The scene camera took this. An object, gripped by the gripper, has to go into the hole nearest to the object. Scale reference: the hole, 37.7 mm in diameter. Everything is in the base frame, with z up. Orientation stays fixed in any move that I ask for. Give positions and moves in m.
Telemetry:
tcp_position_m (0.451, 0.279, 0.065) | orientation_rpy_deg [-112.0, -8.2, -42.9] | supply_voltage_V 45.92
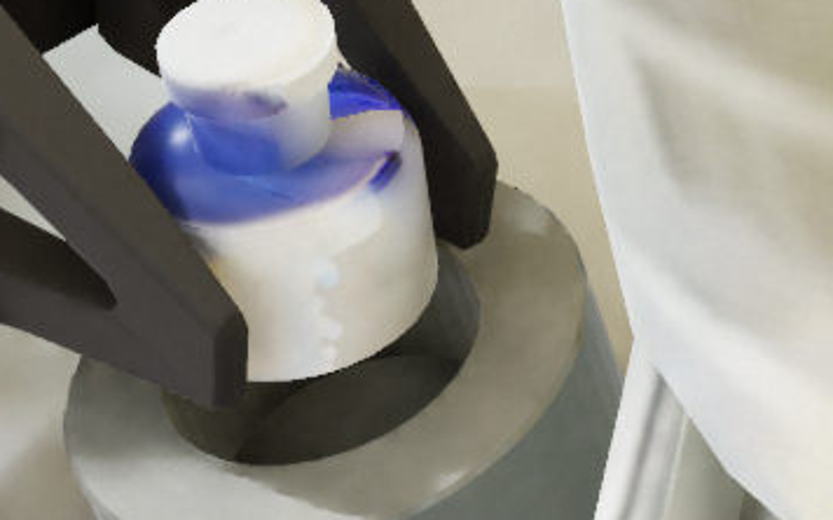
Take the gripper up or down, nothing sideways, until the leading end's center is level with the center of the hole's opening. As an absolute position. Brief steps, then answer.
Now at (0.451, 0.279, 0.065)
Move by (0.000, 0.000, -0.009)
x: 0.451 + 0.000 = 0.451
y: 0.279 + 0.000 = 0.279
z: 0.065 - 0.009 = 0.056
=> (0.451, 0.279, 0.056)
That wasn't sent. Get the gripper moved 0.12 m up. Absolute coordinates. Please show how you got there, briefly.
Now at (0.451, 0.279, 0.065)
Move by (0.000, 0.000, 0.120)
x: 0.451 + 0.000 = 0.451
y: 0.279 + 0.000 = 0.279
z: 0.065 + 0.120 = 0.185
=> (0.451, 0.279, 0.185)
